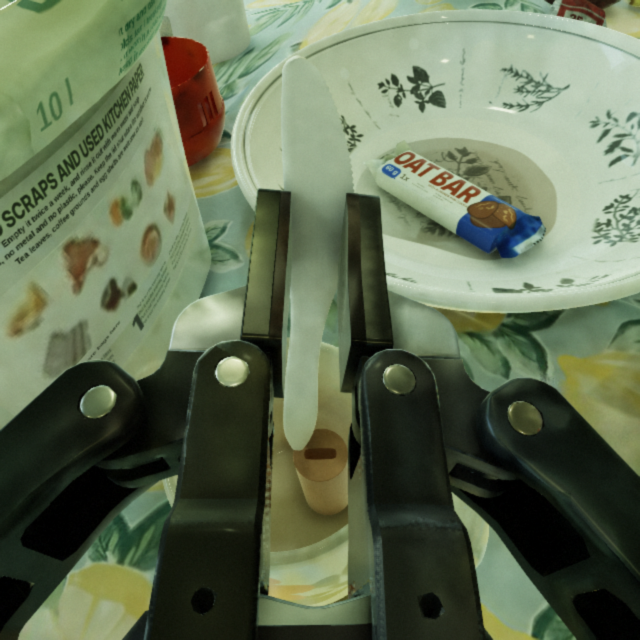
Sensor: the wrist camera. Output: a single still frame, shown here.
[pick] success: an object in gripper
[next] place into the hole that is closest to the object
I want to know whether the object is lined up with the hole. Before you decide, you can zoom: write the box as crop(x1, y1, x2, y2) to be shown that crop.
crop(220, 370, 360, 510)
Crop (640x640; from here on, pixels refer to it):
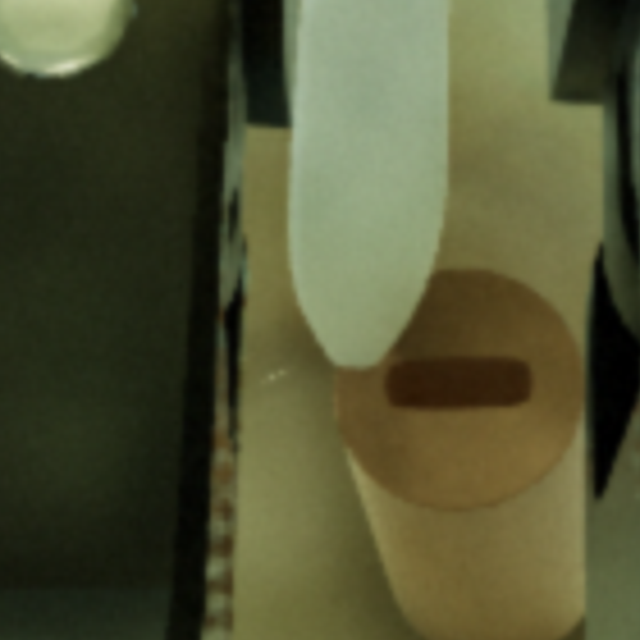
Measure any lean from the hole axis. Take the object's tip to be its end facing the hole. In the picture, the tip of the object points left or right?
left
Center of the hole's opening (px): (458, 383)
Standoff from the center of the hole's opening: 4 mm
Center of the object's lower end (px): (355, 360)
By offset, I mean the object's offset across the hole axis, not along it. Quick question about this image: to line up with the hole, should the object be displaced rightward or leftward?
It should be displaced rightward.
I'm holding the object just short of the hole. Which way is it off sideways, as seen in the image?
Left.
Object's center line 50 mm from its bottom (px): (373, 89)
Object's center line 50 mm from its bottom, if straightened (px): (274, 90)
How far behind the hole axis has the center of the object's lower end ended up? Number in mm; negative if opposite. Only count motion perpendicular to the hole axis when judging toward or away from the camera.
+3
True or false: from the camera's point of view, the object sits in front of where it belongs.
False
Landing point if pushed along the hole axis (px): (360, 379)
